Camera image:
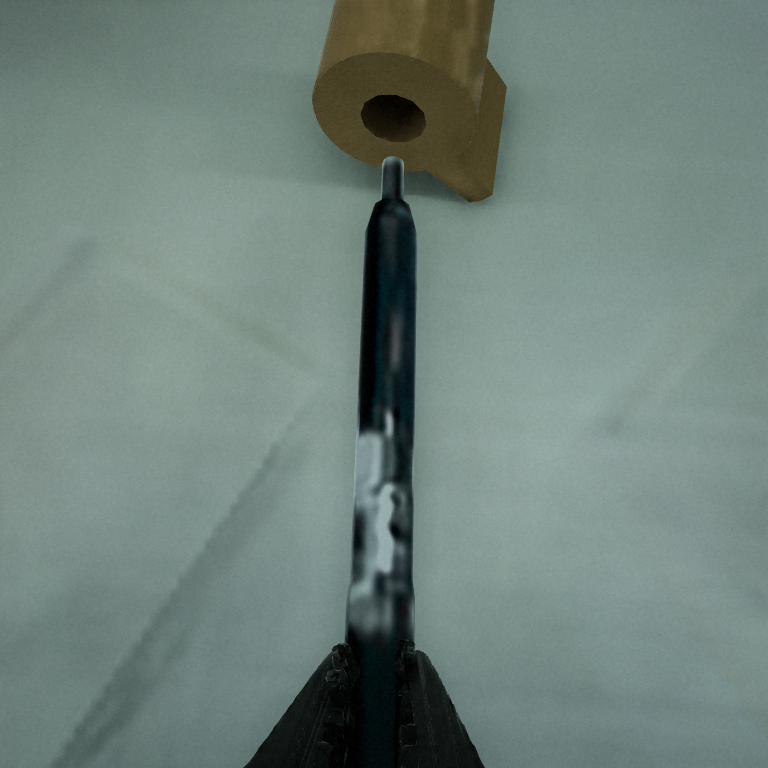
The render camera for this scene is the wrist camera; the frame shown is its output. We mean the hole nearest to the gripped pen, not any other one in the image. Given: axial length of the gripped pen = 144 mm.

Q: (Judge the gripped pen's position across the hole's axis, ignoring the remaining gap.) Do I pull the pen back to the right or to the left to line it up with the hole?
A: left
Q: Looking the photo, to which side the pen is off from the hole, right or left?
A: Right
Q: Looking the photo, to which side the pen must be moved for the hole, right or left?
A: Left
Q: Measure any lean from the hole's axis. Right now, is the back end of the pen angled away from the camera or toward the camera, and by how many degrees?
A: Toward the camera, 4 degrees
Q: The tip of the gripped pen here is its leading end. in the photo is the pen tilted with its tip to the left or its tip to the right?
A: left
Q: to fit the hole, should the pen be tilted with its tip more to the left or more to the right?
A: right
